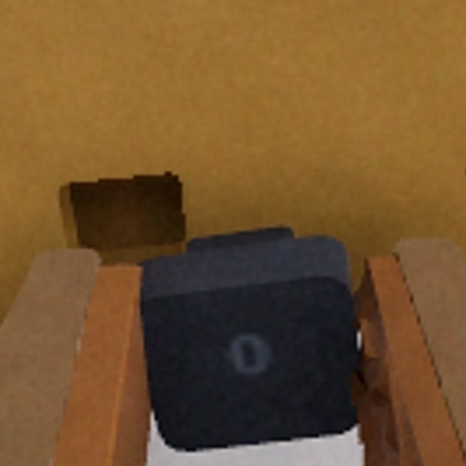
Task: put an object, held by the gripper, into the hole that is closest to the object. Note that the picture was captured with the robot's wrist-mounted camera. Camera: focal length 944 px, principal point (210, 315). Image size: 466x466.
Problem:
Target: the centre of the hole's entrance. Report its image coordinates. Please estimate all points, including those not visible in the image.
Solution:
(125, 234)
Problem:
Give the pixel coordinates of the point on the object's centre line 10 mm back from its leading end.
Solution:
(249, 356)
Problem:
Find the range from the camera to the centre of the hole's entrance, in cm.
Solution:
7.6 cm
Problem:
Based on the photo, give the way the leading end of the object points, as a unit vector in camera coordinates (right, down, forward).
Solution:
[0.00, -0.62, 0.79]
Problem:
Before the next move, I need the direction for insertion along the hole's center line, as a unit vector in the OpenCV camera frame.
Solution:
[-0.06, -0.51, 0.86]
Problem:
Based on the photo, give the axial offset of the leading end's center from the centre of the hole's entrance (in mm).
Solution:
1.3 mm
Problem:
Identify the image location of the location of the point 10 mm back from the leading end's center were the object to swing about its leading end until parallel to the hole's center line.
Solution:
(259, 342)
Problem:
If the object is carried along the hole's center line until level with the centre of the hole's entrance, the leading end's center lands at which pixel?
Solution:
(244, 268)
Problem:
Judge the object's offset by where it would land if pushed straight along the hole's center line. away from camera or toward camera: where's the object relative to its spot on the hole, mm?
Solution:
away from camera, 4.0 mm
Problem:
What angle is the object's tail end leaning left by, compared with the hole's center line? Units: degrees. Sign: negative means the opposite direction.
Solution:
4
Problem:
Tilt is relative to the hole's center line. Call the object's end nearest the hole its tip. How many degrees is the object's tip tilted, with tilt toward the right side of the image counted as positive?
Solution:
4°
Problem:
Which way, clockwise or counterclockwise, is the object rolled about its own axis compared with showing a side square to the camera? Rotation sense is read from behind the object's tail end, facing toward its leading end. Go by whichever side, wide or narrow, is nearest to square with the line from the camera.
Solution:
Counterclockwise
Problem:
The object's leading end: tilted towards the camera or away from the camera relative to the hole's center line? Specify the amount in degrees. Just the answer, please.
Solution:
Towards, 7 deg
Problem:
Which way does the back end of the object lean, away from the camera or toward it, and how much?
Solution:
Away from the camera, 7 degrees.
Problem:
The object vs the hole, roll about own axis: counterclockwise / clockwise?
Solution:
Counterclockwise
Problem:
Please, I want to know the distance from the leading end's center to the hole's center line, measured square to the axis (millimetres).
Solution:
10.1 mm
